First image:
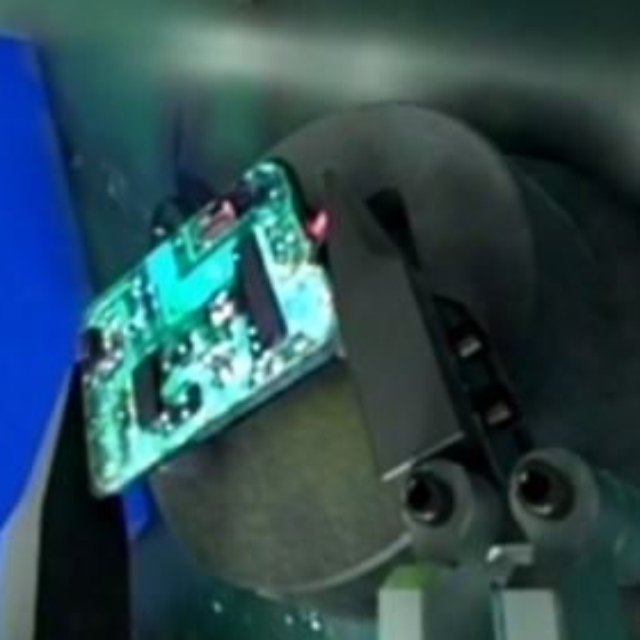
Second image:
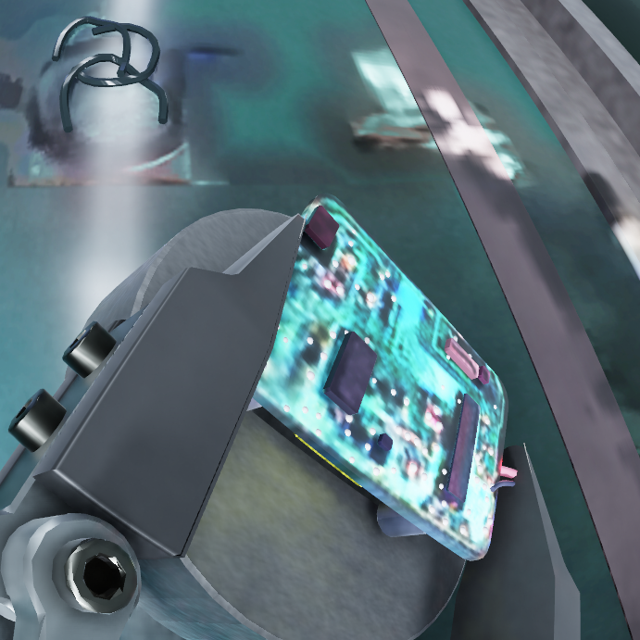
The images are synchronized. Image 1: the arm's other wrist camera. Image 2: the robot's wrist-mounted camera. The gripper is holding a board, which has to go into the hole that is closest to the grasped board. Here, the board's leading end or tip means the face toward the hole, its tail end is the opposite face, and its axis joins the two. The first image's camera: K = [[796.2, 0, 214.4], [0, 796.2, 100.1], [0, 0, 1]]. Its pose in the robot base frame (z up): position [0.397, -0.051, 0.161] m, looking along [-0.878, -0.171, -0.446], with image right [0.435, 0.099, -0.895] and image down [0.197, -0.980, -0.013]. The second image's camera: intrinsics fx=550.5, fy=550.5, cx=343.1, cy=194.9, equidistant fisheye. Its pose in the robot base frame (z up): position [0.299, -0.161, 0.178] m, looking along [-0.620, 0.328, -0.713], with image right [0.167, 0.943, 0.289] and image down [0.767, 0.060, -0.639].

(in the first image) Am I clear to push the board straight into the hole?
No. Swing the board's tail end 4 degrees toward the top of the picture and 6 degrees further from the camera, pivoting on its leading end. Shift the board 12.1 mm toward the top of the picture and 1.9 mm further from the camera. Then push it straight in.
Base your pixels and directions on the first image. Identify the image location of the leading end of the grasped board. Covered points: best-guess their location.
[264, 356]
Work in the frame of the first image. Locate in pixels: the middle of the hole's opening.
[302, 309]
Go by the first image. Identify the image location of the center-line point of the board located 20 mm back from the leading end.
[194, 328]
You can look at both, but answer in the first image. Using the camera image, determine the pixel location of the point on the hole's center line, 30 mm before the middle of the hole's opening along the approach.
[199, 248]
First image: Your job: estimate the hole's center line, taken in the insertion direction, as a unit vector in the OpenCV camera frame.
[0.71, 0.52, 0.47]
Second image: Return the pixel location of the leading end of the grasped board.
[327, 419]
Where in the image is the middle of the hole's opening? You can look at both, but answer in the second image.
[344, 416]
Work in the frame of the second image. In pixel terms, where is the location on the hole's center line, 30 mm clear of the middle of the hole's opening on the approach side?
[463, 364]
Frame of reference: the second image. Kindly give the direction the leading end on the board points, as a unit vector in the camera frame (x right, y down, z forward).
[-0.71, 0.45, 0.54]
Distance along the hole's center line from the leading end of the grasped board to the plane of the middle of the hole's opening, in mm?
5.0 mm
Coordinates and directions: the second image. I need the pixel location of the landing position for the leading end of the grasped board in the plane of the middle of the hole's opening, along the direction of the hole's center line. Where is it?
[308, 426]
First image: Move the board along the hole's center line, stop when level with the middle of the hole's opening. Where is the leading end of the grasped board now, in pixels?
[280, 365]
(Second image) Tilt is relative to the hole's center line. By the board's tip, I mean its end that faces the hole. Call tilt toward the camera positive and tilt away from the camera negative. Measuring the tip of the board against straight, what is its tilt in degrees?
-5°
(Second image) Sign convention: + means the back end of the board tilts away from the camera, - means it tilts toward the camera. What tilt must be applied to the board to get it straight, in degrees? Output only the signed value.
+5
